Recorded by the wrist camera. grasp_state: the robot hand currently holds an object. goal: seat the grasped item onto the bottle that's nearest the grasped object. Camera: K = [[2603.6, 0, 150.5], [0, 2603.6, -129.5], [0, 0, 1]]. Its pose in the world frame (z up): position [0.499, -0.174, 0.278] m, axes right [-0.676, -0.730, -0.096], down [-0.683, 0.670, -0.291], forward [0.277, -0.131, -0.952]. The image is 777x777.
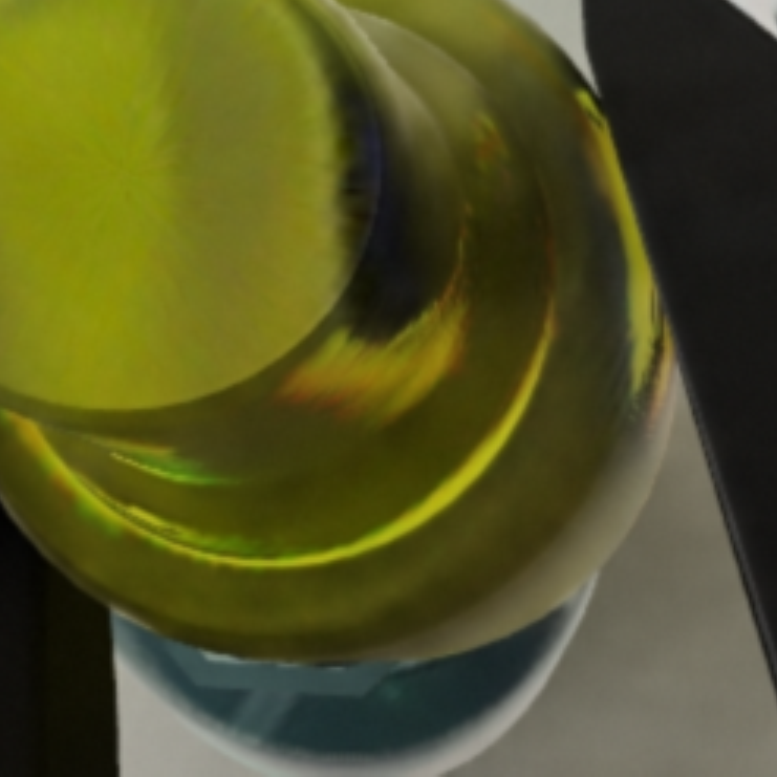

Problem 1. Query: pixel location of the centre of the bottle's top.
(289, 488)
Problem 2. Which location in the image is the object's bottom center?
(372, 343)
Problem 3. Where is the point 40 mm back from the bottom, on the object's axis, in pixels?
(181, 221)
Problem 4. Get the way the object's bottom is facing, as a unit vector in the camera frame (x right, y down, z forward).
[0.24, 0.27, 0.93]
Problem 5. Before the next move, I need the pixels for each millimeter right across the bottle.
17.7
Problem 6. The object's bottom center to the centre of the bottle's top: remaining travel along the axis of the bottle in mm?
Unclear when looking along the axis: roughly 15 to 31 mm. A look from the side would settle it.
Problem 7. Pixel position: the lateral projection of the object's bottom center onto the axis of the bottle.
(264, 451)
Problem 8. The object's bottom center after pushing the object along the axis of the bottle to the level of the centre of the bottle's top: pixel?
(379, 397)
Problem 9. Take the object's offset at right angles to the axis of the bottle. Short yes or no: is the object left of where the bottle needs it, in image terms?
No
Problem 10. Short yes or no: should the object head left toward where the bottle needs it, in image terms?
Yes
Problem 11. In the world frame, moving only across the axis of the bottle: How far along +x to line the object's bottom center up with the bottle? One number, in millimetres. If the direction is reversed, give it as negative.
-0.1
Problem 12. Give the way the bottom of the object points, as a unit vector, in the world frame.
[-0.09, -0.11, -0.99]
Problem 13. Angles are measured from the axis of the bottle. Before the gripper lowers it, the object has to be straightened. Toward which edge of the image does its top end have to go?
Right
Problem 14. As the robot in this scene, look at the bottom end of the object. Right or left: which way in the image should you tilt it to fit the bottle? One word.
left
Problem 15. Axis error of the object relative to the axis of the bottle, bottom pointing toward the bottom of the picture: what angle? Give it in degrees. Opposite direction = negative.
-1
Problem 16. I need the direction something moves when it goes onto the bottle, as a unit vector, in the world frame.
[0.00, 0.00, -1.00]
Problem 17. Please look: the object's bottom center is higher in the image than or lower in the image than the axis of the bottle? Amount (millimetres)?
Higher, 5.0 mm
